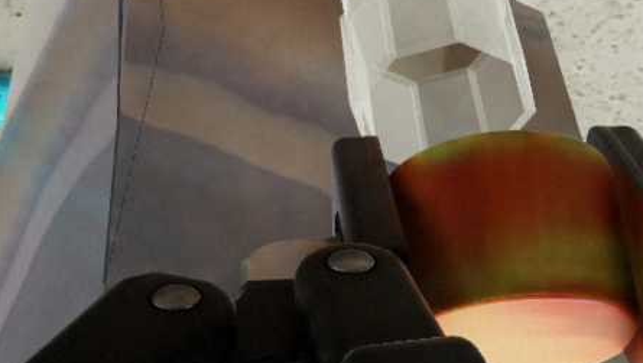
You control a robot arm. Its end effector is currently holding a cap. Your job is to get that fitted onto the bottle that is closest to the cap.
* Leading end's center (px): [493, 184]
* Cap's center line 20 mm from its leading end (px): [511, 324]
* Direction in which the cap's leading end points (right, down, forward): [-0.03, -0.89, 0.46]
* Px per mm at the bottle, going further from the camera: 5.4
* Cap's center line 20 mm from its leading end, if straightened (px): [520, 301]
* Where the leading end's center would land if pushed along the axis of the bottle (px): [482, 135]
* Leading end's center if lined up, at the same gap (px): [452, 156]

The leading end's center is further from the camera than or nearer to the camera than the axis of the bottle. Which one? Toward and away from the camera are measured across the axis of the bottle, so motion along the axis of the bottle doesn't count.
Further

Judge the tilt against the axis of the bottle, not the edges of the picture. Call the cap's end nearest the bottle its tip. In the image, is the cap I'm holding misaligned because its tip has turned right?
Yes

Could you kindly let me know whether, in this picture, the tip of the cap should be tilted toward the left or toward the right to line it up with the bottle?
The tip should be tilted toward the left.

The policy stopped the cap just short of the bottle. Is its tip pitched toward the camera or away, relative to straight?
Its tip is pitched toward the camera.
